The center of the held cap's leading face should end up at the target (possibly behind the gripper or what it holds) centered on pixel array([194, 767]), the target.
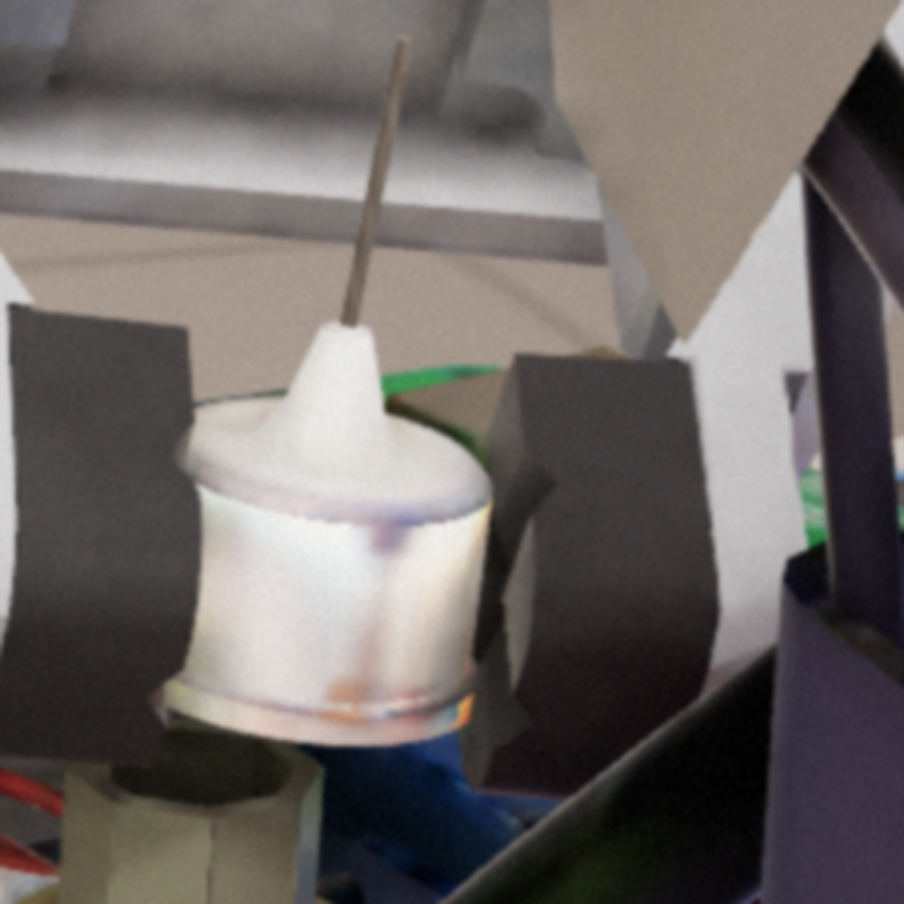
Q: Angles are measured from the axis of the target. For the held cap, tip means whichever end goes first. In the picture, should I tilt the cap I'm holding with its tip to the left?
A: No

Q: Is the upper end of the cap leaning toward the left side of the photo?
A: No

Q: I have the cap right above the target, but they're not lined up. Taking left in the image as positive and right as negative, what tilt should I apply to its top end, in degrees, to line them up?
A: 5°

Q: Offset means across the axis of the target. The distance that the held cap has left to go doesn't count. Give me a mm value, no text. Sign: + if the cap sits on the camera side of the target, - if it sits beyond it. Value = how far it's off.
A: 1.9

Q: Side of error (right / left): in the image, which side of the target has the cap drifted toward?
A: Right

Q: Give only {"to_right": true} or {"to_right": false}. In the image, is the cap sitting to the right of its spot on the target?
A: {"to_right": true}
